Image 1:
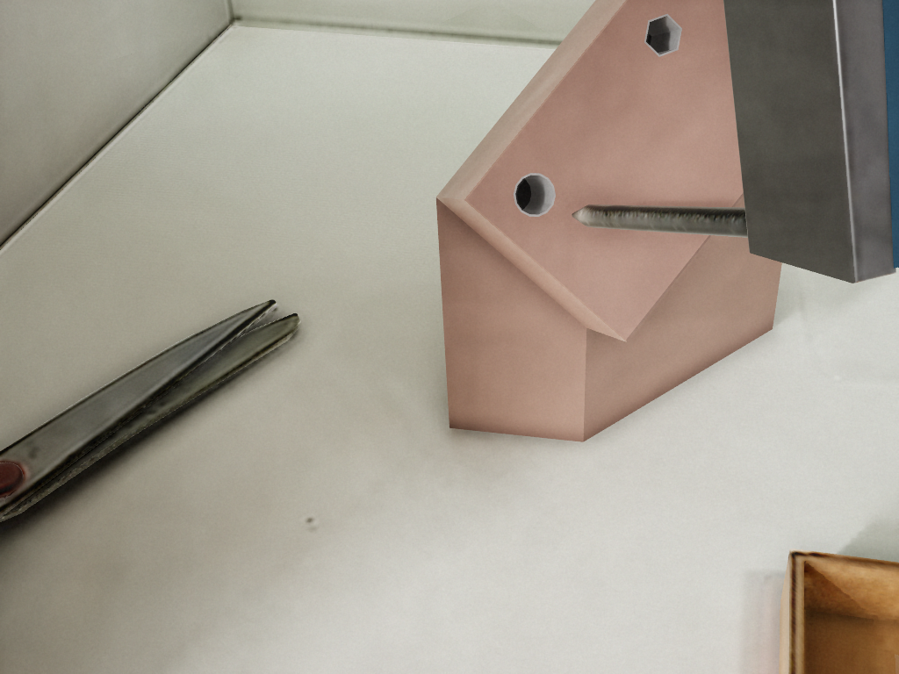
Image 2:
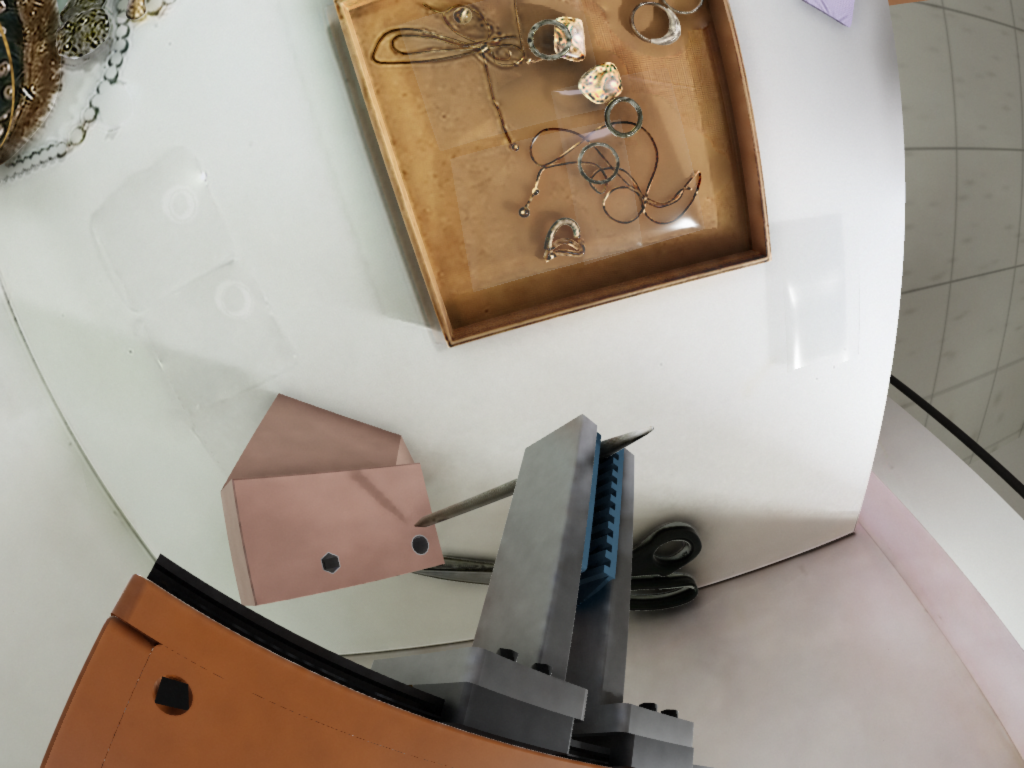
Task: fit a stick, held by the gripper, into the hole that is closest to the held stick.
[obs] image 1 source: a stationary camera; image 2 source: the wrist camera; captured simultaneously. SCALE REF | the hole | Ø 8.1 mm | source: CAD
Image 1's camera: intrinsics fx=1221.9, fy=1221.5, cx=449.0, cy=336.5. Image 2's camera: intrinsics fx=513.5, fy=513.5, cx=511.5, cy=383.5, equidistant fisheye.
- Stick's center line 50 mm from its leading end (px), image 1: (694, 220)
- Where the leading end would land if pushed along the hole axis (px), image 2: (412, 526)
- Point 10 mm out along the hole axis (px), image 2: (433, 541)
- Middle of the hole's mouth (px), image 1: (534, 194)
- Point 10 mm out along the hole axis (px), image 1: (550, 196)
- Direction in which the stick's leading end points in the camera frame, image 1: [-0.30, -0.11, 0.95]
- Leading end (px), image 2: (415, 525)
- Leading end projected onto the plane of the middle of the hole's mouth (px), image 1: (569, 214)
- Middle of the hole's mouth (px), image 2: (420, 544)
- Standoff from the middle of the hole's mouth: 0.25 cm
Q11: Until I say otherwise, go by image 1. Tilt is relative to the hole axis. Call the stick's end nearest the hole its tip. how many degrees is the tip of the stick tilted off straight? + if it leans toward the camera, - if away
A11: +3°
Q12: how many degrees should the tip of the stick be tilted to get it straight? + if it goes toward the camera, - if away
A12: -3°
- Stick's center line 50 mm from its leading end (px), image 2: (483, 499)
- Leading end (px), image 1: (574, 215)
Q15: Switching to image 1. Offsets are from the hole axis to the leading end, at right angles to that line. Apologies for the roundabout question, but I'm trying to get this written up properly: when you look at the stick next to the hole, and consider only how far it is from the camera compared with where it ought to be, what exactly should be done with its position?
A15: Move it closer to the camera
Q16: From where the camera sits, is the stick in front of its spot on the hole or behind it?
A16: behind
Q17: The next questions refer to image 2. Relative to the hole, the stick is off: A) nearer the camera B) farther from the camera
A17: A
